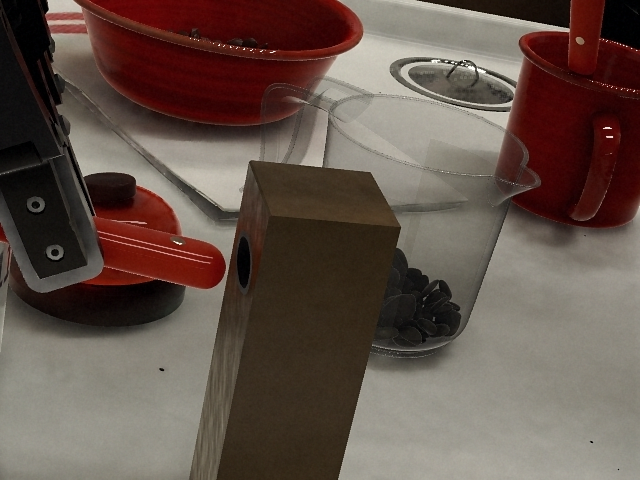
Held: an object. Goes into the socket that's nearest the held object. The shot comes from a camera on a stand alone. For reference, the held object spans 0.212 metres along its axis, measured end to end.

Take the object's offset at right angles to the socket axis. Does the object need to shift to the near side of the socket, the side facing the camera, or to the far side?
near
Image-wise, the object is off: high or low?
Low
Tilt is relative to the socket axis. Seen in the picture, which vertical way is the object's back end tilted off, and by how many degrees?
Up, 8.2°
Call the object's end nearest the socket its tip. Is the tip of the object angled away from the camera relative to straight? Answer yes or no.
yes
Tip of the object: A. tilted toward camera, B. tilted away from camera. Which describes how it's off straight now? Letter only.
B
